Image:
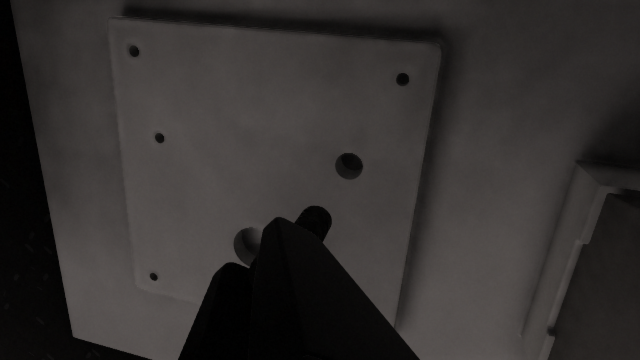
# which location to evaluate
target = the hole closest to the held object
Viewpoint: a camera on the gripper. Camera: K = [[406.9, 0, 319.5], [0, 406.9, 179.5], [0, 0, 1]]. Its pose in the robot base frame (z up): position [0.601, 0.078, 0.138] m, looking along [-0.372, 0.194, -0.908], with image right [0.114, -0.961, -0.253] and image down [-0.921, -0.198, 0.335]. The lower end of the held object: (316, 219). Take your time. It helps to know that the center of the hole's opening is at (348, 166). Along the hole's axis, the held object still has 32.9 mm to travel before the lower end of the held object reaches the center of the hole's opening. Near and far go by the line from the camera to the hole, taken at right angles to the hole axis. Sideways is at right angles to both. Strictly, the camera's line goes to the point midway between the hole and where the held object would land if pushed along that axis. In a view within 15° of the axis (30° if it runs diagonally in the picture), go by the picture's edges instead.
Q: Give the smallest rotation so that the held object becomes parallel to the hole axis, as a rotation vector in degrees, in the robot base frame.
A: [0, -1, 0]

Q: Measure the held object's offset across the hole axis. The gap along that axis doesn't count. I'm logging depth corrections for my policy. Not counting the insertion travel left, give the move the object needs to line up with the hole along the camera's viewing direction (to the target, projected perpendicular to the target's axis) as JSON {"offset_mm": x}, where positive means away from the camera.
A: {"offset_mm": -4}

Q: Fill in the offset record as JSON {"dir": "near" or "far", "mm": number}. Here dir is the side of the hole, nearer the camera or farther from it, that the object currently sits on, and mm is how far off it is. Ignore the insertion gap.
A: {"dir": "far", "mm": 4}

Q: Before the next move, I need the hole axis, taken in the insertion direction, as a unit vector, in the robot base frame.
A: [0.00, 0.00, -1.00]

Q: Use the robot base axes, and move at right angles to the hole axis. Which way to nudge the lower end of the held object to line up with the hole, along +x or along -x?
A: +x

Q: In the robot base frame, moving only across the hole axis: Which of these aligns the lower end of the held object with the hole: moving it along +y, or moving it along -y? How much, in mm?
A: 2 mm -y

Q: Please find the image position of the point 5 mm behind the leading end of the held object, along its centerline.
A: (311, 227)

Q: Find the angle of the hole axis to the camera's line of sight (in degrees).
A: 20.9

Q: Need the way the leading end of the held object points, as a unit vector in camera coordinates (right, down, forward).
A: [0.25, -0.33, 0.91]

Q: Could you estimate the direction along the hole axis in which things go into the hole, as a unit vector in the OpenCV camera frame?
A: [0.25, -0.34, 0.91]

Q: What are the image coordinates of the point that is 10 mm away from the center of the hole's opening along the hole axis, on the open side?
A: (342, 176)

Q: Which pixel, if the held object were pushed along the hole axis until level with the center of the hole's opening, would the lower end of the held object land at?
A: (342, 177)

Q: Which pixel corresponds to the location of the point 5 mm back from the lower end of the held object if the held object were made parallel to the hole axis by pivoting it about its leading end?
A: (311, 228)

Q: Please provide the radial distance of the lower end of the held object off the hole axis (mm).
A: 4
